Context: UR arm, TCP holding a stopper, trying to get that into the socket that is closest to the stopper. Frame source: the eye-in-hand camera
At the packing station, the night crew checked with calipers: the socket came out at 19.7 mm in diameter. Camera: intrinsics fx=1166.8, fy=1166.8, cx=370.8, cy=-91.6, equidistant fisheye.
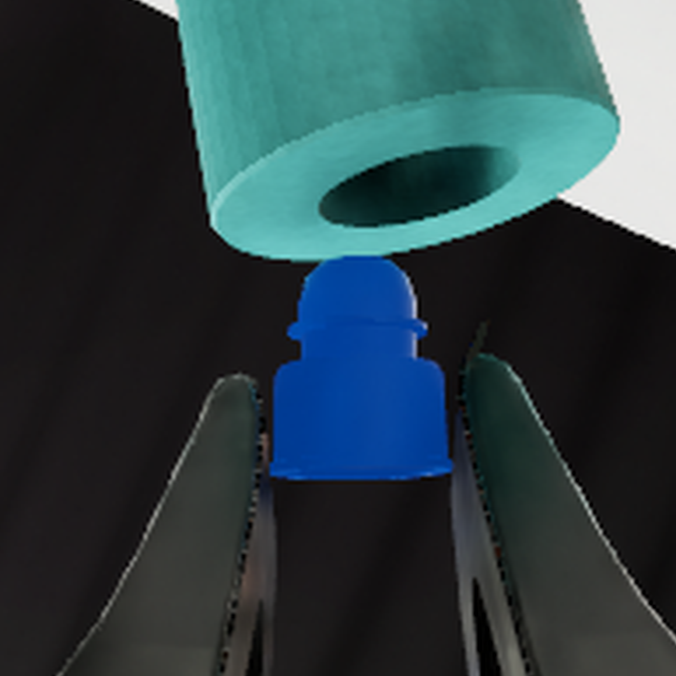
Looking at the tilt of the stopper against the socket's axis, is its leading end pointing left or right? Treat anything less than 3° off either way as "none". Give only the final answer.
right

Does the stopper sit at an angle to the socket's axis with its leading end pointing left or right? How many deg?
11° right

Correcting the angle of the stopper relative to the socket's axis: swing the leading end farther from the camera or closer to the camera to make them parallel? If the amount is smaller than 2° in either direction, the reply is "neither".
neither

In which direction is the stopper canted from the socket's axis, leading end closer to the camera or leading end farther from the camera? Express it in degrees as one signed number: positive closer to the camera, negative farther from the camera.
1

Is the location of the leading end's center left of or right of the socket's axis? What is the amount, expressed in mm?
8 mm left

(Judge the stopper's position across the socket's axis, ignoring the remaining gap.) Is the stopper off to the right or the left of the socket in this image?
The left

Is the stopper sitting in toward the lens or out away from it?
out
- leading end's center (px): (356, 264)
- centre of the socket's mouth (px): (420, 189)
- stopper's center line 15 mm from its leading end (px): (360, 420)
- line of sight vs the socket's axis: 71°
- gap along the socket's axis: 5 mm
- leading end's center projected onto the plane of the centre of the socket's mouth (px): (345, 213)
